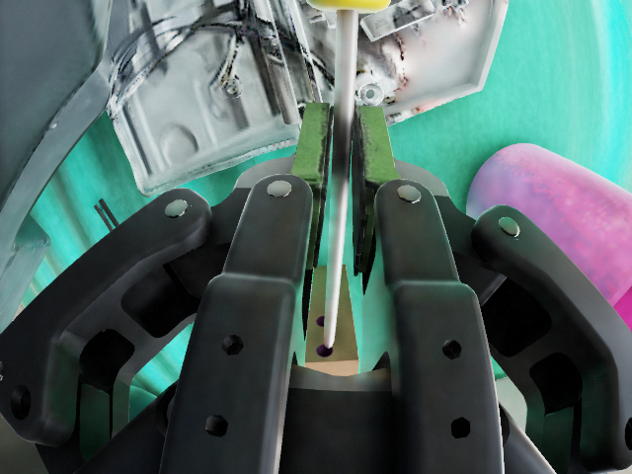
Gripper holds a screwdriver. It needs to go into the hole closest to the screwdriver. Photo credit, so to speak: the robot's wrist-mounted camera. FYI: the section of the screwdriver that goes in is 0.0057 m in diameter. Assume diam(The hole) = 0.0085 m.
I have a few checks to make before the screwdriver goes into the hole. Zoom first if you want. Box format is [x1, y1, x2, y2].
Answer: [280, 280, 380, 380]
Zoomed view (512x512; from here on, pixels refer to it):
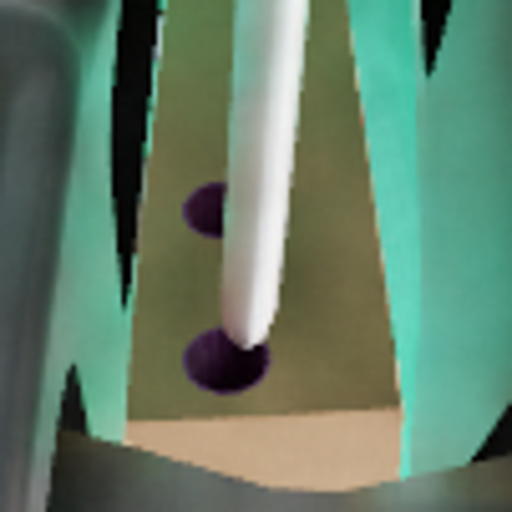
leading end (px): (244, 344)
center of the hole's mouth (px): (227, 360)
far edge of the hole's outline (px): (225, 329)
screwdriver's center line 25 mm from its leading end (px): (257, 208)
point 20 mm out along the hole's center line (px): (218, 237)
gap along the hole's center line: 2.7 mm
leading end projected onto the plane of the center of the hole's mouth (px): (245, 359)

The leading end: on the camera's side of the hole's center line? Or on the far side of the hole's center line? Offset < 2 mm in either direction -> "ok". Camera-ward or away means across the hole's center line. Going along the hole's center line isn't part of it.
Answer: ok

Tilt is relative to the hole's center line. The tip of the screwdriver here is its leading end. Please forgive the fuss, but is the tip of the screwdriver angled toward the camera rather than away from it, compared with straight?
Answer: No

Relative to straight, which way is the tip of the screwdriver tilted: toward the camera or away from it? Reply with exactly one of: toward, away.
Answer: away

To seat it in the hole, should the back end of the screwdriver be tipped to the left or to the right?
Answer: left

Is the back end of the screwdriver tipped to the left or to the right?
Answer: right
